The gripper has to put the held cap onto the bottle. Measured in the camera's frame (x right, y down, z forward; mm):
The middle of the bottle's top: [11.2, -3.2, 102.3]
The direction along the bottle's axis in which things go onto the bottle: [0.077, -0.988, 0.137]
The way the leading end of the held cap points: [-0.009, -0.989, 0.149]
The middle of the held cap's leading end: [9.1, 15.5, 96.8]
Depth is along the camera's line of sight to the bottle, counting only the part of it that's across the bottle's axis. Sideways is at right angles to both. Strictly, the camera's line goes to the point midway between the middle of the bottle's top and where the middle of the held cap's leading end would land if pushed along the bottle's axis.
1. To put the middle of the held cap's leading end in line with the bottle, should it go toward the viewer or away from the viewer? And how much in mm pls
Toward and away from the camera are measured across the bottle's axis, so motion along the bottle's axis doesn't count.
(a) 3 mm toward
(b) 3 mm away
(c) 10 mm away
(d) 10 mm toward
b
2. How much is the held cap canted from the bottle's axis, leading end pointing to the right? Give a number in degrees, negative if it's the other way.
-5
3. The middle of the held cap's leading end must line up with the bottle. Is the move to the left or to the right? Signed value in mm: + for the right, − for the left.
0
